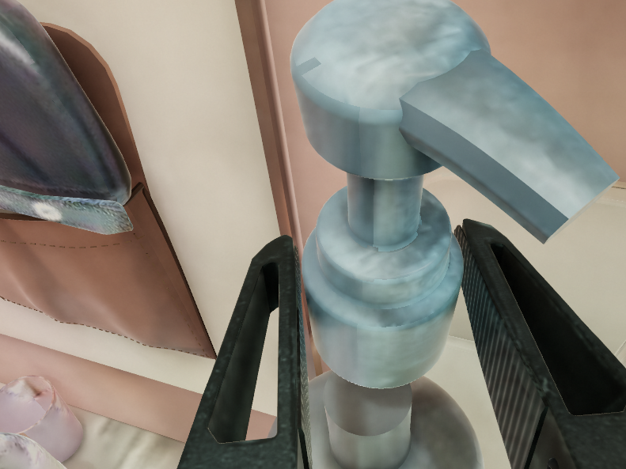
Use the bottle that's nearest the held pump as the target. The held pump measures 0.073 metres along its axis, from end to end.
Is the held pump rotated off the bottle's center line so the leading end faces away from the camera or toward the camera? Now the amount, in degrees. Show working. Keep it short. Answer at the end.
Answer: Leading end at (379, 326)
50 mm back along its center line: (385, 162)
If it were straight, that would be at (376, 137)
The difference has a component of 23.6 px toward the camera
At about 4.12 px/mm, that's 23.6 / 4.12 = 5.7 mm
Its tail end leans asin(5.7 / 50) = 7° that way, so its leading end points away from the camera
Answer: away, 7 deg
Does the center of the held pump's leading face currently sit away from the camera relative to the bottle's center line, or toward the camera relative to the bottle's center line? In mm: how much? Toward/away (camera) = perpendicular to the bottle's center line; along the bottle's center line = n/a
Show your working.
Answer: Leading end at (379, 326), bottle at (367, 394)
Gap along the axis ≈ 33.9 mm
Pushed straight on, it lands at (380, 400)
Its miss has a component of 6.5 px toward the camera
Scale that way ≈ 3.41 px/mm
Offset = 6.5 / 3.41 = 1.9 mm
Answer: toward, 1.9 mm
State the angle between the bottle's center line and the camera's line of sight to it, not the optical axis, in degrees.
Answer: 29 deg
